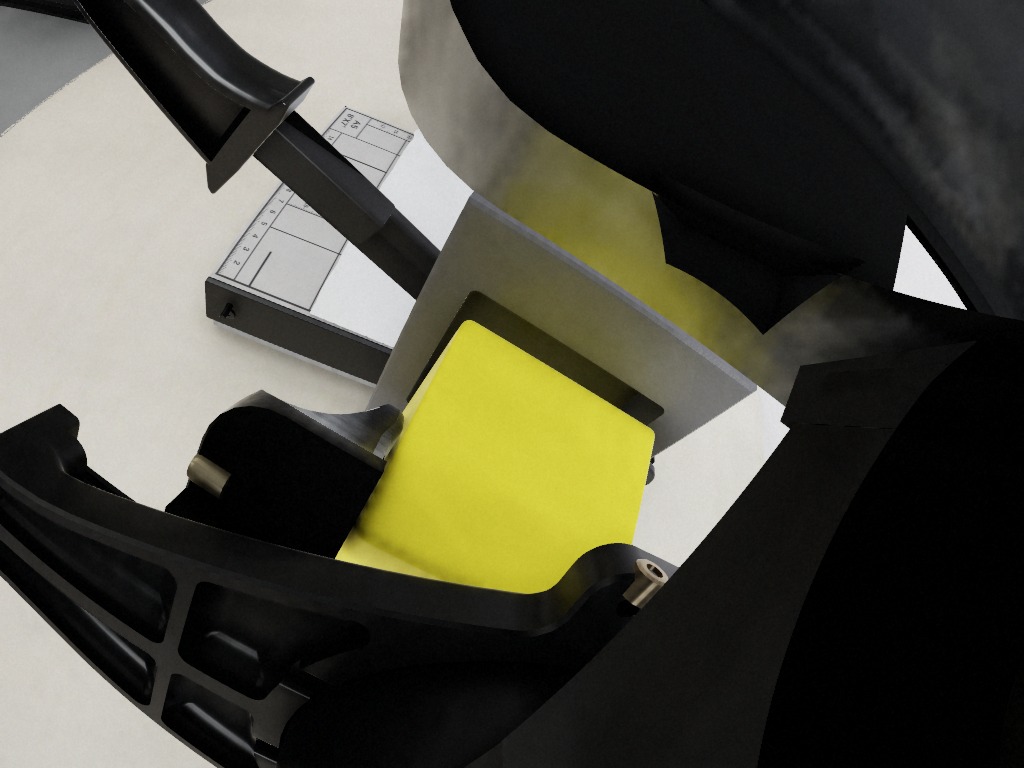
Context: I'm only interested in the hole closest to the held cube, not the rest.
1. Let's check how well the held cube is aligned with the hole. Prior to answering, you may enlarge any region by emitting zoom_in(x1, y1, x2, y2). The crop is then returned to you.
zoom_in(280, 210, 700, 630)
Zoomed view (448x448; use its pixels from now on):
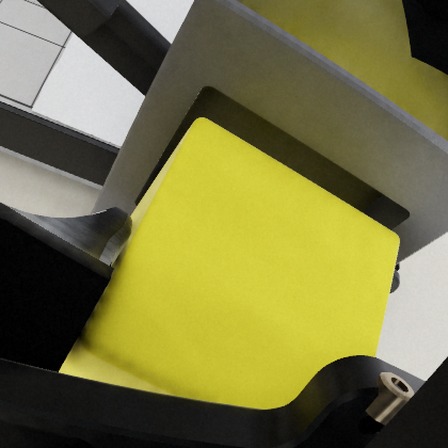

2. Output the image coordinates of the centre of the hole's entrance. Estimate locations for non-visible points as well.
(257, 209)

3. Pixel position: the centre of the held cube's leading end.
(253, 223)

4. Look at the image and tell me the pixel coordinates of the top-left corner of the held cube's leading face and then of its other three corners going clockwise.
(201, 110), (403, 234), (288, 299), (132, 214)

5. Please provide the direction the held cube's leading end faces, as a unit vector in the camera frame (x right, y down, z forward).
[0.31, -0.75, 0.58]

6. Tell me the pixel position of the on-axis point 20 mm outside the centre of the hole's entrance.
(234, 265)

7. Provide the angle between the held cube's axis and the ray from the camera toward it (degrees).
58°

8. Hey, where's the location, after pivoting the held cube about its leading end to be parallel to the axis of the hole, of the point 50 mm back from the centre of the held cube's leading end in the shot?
(188, 381)

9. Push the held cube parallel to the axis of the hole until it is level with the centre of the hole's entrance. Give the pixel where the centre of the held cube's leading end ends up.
(256, 216)

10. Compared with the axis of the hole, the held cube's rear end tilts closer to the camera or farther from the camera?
farther

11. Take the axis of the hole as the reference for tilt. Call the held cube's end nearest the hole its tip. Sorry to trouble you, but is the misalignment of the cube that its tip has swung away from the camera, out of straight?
No

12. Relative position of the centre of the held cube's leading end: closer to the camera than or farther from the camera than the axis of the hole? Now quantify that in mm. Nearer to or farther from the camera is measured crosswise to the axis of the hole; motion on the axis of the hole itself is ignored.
farther, 4 mm

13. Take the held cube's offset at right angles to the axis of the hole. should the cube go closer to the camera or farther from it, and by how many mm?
closer to the camera, 4 mm

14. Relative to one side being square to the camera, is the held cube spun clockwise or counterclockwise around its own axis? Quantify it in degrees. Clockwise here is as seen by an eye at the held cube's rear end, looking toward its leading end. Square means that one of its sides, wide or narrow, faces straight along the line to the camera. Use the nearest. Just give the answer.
clockwise, 16°

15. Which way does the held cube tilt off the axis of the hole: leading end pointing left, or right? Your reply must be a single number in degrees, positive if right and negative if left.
-1
